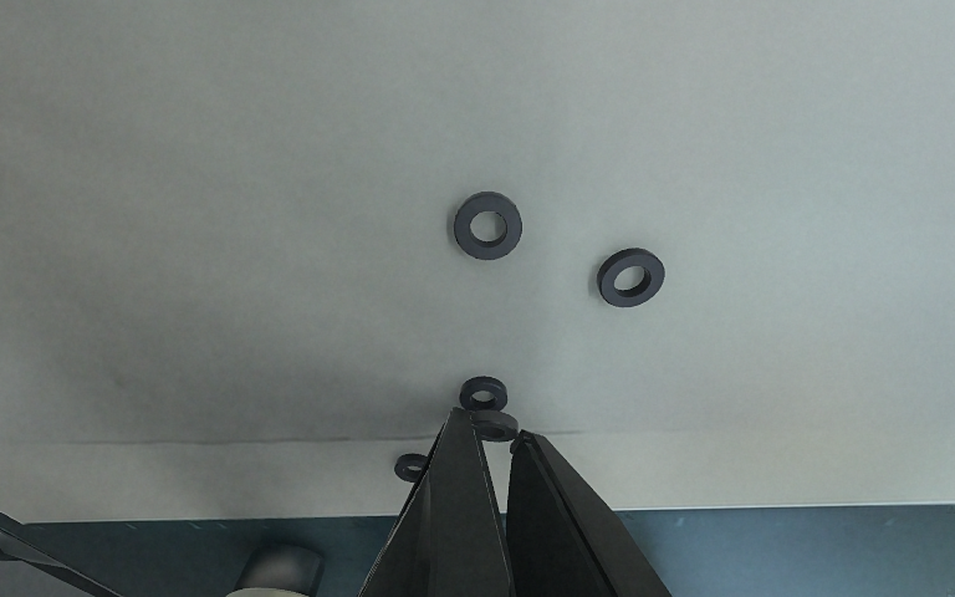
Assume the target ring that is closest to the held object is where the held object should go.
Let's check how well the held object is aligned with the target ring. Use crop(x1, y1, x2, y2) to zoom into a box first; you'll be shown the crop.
crop(430, 340, 560, 470)
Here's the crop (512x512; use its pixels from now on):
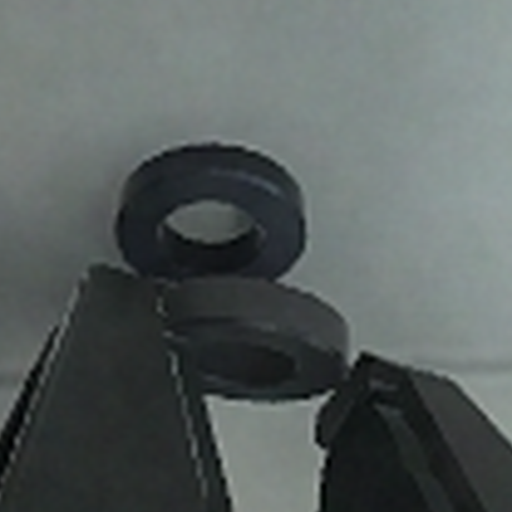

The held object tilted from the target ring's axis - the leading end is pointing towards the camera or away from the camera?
Towards

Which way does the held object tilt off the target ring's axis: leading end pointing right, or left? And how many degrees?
Right, 6.0°

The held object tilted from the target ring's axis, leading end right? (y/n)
Yes
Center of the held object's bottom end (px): (247, 319)
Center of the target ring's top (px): (211, 239)
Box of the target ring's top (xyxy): [115, 172, 308, 302]
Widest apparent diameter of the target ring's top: 193 px
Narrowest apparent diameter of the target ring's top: 129 px
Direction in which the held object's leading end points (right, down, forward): [0.12, -0.73, 0.67]
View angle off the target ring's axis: 49.7°
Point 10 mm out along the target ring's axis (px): (209, 426)
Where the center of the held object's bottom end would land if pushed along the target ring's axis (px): (245, 239)
